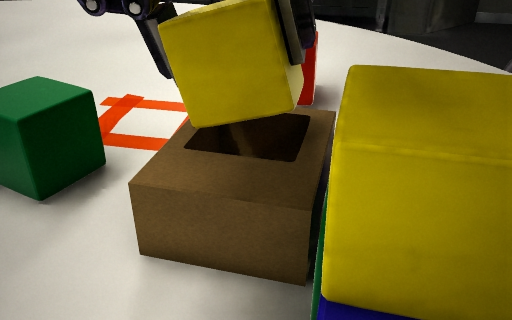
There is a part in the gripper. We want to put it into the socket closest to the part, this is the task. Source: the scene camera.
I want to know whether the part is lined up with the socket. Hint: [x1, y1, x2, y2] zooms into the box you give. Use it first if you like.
[130, 0, 400, 270]
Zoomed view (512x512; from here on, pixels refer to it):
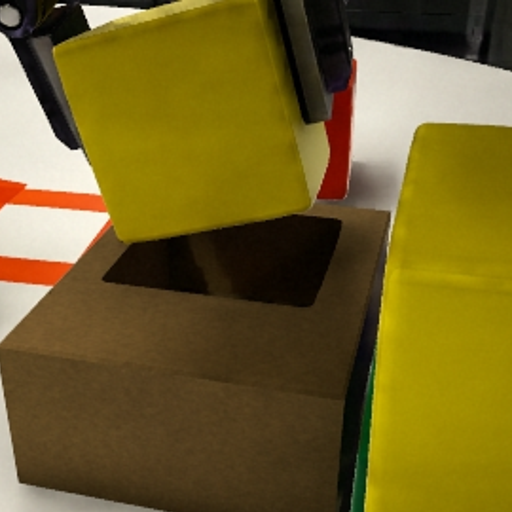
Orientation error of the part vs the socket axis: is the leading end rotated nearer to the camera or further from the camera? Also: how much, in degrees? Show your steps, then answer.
If it were straight, the part would be seen about 67° from end-on
It's seen about 74° from end-on
Its back end leans 74 - 67 = 7° further from the camera, so its leading end points nearer to the camera
=> 7° nearer
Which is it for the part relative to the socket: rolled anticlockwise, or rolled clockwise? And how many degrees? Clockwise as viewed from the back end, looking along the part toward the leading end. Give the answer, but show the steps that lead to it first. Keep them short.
Across its leading end, its midline runs from (146, 214) to (324, 181)
Matched to the socket, that would run from (148, 212) to (323, 183)
So it's rolled about 4° anticlockwise
=> 4° anticlockwise
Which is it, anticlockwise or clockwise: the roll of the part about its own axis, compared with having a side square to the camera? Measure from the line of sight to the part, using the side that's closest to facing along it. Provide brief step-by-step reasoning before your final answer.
Across its leading end, its midline runs from (146, 214) to (324, 181)
Square to the camera, that would run from (142, 222) to (323, 173)
So it's rolled about 16° clockwise
=> clockwise
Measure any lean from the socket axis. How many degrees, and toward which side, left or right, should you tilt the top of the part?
14 degrees, right
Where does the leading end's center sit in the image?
(232, 198)
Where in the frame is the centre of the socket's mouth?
(231, 248)
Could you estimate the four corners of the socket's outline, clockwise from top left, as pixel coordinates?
(168, 200), (345, 219), (313, 309), (98, 281)
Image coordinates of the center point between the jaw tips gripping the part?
(217, 143)
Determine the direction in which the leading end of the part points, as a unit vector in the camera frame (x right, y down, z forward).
[0.25, 0.89, 0.39]
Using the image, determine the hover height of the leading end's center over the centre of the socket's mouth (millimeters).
14.4
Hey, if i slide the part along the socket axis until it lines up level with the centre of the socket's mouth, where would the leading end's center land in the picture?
(232, 247)
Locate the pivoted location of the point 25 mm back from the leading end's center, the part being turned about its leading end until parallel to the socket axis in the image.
(233, 105)
